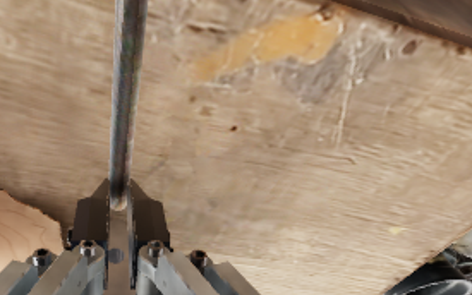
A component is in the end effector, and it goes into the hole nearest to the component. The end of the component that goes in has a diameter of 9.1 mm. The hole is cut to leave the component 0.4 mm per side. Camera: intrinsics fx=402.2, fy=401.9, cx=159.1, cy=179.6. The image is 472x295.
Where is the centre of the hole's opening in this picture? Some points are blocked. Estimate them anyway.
[115, 255]
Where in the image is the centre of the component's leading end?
[117, 204]
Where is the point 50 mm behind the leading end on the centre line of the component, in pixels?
[123, 131]
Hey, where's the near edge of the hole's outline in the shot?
[114, 263]
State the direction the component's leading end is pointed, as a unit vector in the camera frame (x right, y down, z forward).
[-0.12, 0.61, 0.79]
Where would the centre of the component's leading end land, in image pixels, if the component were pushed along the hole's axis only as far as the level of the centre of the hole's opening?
[114, 247]
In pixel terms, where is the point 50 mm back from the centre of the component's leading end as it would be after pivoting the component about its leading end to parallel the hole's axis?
[124, 120]
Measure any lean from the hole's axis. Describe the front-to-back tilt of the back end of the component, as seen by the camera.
Leaning toward the camera
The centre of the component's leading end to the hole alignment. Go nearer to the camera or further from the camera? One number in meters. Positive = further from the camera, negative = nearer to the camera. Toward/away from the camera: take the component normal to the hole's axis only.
-0.005
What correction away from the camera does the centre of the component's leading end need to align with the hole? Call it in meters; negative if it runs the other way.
-0.005
